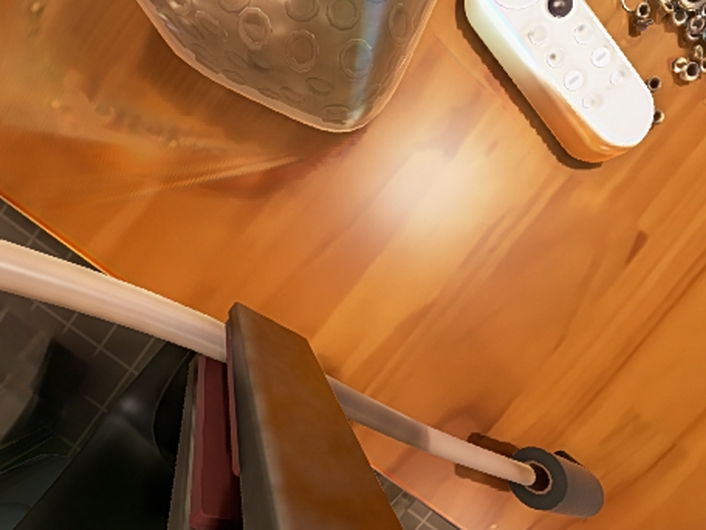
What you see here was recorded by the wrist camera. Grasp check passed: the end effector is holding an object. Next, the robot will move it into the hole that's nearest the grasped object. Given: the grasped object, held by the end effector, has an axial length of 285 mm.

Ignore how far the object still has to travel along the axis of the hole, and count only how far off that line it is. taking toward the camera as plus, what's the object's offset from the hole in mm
-2 mm

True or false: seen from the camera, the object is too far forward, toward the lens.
False

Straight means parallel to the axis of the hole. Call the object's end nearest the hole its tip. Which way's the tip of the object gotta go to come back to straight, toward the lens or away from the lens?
Away

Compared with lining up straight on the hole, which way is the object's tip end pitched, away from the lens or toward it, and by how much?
Toward the lens, 4°

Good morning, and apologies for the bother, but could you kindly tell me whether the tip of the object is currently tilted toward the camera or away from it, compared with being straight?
Toward
